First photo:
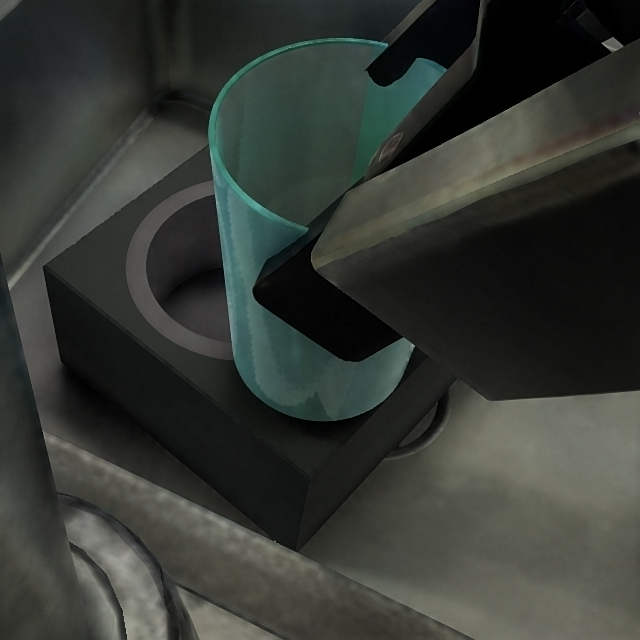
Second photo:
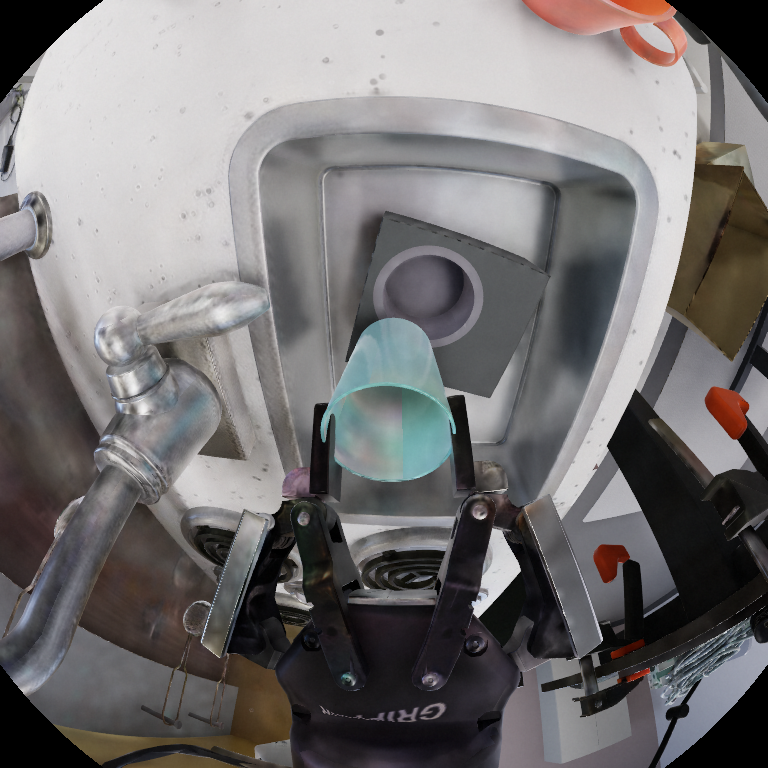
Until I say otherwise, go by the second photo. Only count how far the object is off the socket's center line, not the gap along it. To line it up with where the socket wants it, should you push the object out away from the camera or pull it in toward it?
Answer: Pull in
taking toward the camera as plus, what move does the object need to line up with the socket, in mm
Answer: +25.0 mm
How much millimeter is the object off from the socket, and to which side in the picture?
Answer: 19.7 mm to the left
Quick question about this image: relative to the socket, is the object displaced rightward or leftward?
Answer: It's displaced leftward.
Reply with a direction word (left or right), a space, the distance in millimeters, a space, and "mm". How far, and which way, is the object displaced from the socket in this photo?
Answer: left 19.7 mm
